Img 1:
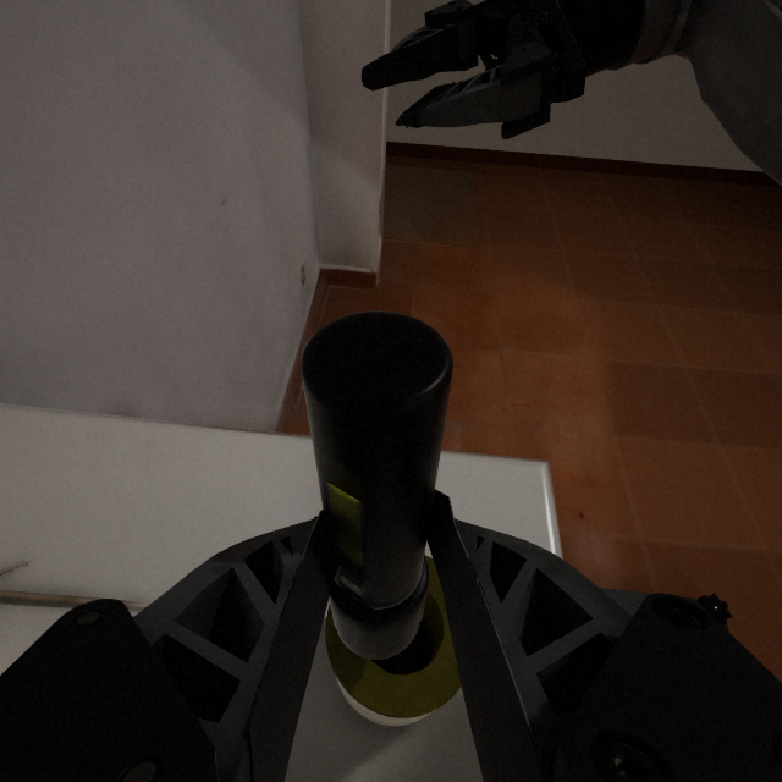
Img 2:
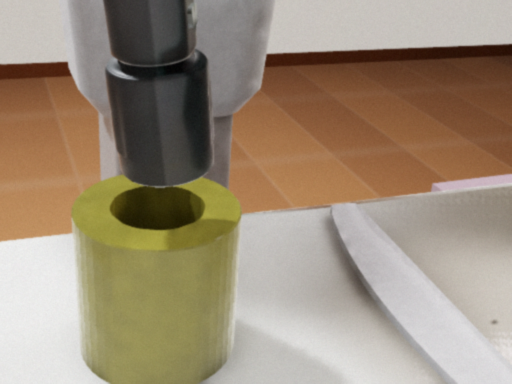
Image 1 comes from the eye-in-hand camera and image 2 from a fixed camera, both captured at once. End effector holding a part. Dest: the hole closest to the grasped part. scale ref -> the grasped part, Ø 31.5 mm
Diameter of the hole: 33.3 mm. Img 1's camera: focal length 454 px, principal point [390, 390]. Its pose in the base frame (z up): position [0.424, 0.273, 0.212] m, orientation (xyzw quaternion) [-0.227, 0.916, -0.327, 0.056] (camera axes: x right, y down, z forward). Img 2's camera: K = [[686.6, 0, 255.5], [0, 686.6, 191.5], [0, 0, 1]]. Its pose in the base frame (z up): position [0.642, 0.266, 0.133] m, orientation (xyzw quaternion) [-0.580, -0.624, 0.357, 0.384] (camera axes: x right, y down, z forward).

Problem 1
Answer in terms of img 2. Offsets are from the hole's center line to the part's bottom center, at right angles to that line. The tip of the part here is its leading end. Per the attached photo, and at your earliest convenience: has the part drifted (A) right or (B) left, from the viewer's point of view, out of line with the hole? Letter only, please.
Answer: A

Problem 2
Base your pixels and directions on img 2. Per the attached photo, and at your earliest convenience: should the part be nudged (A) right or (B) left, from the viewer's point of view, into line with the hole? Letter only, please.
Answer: B

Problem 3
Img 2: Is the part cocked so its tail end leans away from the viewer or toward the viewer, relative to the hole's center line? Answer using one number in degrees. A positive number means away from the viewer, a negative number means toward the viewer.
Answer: -3

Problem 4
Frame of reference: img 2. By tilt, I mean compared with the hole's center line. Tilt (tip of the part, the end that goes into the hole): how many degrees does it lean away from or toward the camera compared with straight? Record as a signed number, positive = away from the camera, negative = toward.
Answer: 3°

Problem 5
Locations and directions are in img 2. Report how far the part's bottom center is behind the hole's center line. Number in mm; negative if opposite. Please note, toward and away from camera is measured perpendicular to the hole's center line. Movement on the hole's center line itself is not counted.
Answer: -9

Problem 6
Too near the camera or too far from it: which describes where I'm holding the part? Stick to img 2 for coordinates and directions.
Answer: Too near the camera.

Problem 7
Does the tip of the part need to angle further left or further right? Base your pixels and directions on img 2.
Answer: Further left

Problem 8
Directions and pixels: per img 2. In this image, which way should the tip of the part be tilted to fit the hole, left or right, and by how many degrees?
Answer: Left, 6 degrees
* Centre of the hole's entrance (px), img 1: [401, 625]
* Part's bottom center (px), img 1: [377, 612]
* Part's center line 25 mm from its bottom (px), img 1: [377, 583]
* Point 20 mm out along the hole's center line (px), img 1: [405, 612]
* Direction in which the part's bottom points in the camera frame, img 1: [-0.02, 0.71, 0.70]
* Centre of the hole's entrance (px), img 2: [158, 206]
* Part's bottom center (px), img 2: [167, 164]
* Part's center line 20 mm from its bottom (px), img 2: [161, 108]
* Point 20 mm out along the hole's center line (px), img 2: [158, 154]
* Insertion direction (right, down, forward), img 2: [-0.07, 0.89, 0.45]
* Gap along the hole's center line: 20 mm
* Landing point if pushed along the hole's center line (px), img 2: [167, 219]
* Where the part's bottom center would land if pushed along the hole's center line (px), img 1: [376, 625]

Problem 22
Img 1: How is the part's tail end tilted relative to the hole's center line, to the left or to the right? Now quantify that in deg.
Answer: 1° left

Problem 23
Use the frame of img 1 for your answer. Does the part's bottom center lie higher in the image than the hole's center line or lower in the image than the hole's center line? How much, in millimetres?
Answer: 0 mm
